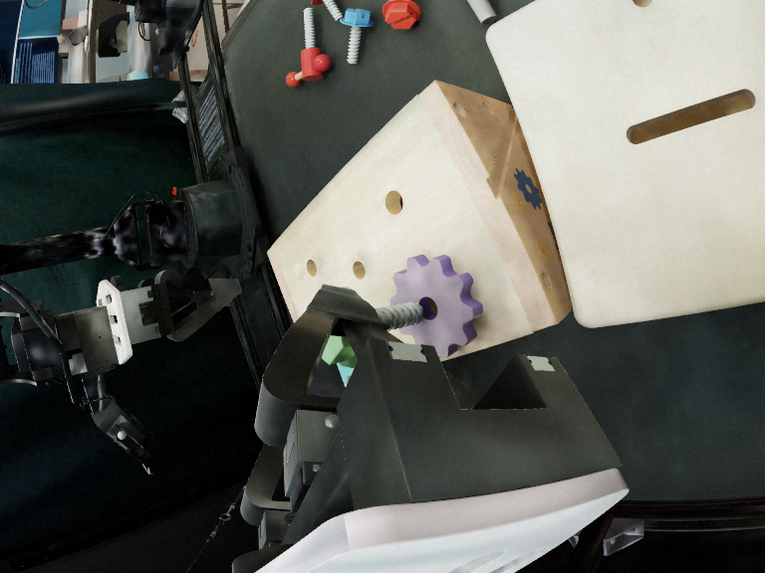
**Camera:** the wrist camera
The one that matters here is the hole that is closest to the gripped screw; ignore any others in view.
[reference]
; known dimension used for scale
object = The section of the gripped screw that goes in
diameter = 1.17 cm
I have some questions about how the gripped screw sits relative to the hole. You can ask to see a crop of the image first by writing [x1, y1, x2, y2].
[350, 270, 450, 370]
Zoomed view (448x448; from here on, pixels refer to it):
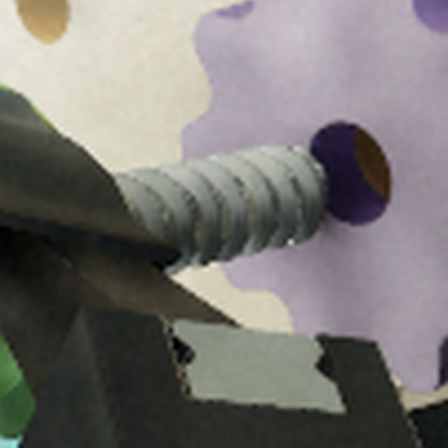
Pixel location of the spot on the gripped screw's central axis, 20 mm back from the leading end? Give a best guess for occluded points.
(172, 219)
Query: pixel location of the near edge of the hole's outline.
(385, 157)
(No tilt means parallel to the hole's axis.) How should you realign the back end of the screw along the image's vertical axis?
Tilt it down
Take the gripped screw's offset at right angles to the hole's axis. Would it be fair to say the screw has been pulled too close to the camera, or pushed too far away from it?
pushed
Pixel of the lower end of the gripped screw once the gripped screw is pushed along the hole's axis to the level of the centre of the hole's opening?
(303, 189)
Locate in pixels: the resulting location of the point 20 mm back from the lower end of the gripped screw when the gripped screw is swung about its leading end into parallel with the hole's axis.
(175, 244)
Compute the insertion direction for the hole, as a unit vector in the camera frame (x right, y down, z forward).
[0.70, -0.23, 0.67]
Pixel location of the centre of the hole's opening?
(348, 174)
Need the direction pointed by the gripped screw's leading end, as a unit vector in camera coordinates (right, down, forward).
[0.72, -0.09, 0.69]
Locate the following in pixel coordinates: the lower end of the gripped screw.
(296, 192)
